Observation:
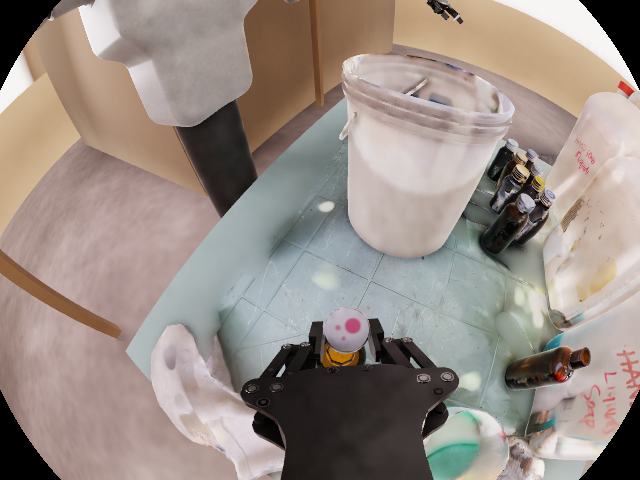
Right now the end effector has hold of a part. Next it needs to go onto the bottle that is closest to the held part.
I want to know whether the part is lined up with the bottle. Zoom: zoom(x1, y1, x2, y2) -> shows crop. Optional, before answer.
zoom(300, 280, 400, 380)
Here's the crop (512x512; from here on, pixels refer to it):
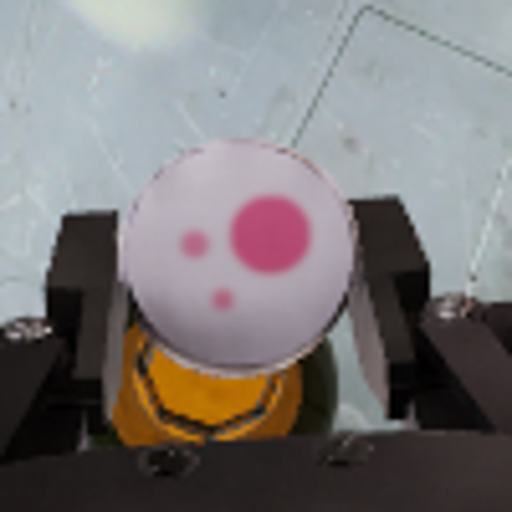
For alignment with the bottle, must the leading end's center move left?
Yes
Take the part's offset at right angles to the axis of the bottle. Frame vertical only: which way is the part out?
Toward the top
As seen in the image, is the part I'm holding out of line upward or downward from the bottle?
upward
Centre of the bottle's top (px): (211, 362)
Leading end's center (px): (234, 270)
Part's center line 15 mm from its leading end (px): (238, 256)
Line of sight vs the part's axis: 6°
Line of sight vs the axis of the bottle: 8°
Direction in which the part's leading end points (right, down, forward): [0.07, 0.47, 0.88]
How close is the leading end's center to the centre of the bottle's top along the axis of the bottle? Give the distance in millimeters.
Unclear from nearly end-on: about 31 to 52 mm. A side view would help.
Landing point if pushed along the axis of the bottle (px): (222, 316)
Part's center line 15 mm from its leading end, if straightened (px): (241, 244)
